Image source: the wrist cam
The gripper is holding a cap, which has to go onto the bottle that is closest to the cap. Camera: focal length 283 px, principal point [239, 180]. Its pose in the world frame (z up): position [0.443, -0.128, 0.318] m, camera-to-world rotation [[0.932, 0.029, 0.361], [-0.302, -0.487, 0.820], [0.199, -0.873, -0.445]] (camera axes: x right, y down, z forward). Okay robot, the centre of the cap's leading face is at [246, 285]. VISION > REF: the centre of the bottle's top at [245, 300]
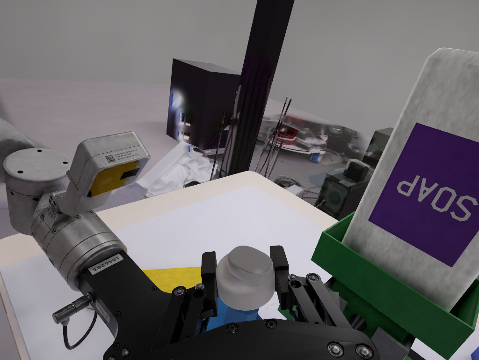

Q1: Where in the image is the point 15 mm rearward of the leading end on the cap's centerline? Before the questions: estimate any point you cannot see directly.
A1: [244, 267]
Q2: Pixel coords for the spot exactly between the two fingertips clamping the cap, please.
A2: [243, 264]
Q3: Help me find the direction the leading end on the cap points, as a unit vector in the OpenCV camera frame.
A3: [0.07, 0.88, 0.47]
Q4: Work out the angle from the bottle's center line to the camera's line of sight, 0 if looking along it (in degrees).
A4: 42
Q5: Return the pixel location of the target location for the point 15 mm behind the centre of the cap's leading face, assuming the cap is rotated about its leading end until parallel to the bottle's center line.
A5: [251, 267]
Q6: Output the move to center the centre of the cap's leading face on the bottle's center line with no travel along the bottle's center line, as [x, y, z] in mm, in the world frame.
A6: [-1.4, -6.1, 0.0]
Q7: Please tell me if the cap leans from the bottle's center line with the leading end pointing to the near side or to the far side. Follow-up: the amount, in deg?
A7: 5 deg to the far side
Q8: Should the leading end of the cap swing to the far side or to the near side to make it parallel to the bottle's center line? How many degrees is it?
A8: 5 deg to the near side
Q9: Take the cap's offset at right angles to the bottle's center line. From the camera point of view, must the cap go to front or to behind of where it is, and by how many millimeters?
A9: To front, 5.9 mm
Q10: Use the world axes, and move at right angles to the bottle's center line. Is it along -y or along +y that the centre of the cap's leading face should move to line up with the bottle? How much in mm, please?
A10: 6.1 mm -y
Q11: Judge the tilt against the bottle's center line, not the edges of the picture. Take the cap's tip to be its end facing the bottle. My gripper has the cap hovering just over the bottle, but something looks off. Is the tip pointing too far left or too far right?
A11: Too far right.
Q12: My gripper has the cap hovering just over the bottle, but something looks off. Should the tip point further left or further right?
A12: Further left.
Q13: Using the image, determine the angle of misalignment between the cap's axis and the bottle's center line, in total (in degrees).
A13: 15
